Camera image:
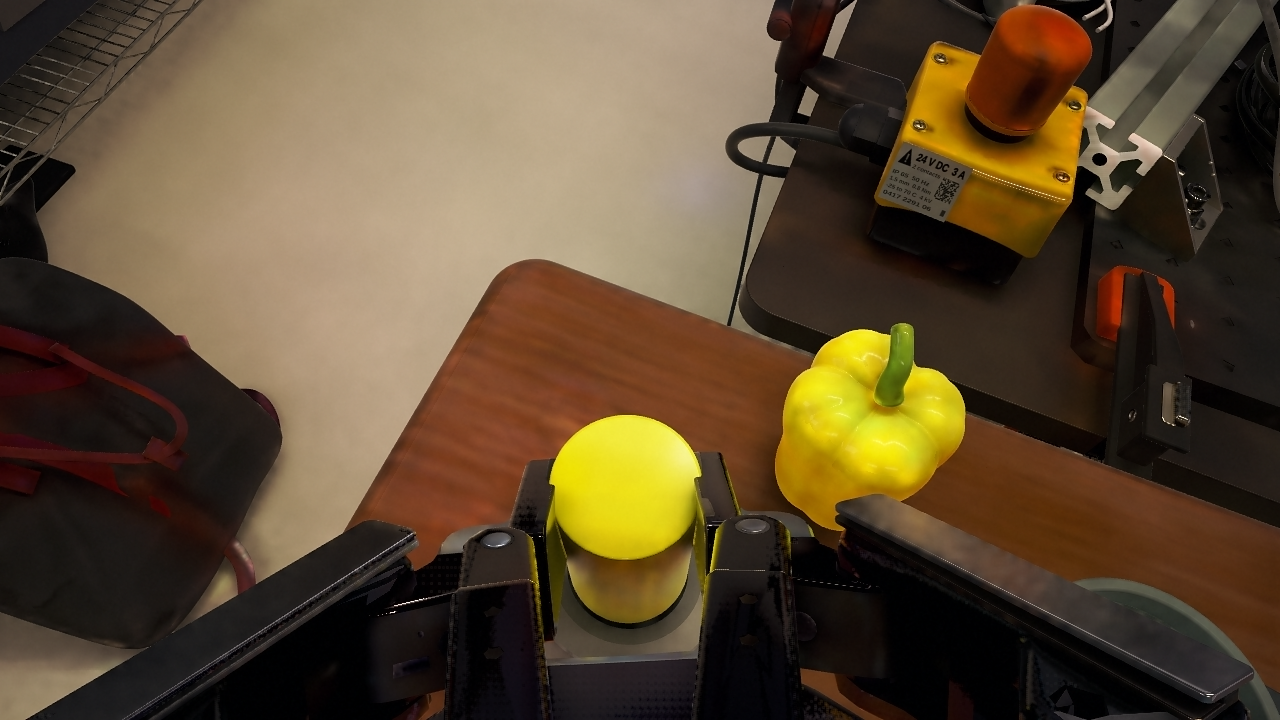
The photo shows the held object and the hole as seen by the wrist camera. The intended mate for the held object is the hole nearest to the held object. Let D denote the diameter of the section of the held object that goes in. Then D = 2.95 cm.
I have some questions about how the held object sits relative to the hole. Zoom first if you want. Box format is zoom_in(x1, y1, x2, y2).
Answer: zoom_in(490, 410, 770, 690)
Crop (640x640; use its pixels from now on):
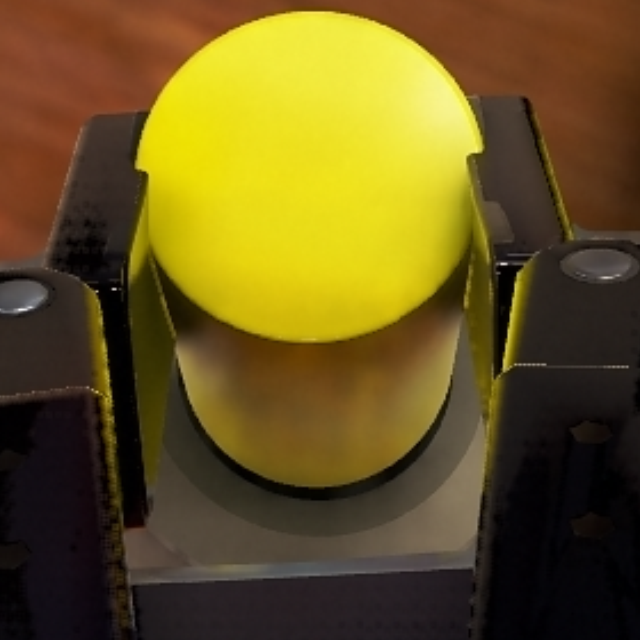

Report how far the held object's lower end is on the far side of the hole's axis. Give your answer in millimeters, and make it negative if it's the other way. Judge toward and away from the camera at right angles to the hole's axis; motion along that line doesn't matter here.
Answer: -0.1

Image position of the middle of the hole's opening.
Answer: (315, 361)

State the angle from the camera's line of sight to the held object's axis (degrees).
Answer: 15

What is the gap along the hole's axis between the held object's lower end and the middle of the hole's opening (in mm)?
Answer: 3.6

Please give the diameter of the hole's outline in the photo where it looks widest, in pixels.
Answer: 278

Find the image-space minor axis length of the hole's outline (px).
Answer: 265

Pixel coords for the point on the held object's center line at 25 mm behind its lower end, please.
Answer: (314, 283)

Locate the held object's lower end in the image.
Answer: (317, 350)

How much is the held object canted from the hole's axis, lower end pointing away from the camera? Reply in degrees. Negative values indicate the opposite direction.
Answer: 6

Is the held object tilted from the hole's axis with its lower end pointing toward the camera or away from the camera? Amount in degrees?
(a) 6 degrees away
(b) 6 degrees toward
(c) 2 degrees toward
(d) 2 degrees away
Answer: a

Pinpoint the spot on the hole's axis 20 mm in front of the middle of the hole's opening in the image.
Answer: (336, 295)

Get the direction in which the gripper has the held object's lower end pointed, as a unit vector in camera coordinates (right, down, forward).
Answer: [0.00, 0.46, 0.89]

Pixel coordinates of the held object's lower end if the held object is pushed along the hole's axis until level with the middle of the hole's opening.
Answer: (314, 361)

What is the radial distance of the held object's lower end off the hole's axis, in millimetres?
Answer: 0.2

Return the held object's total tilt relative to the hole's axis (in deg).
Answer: 8
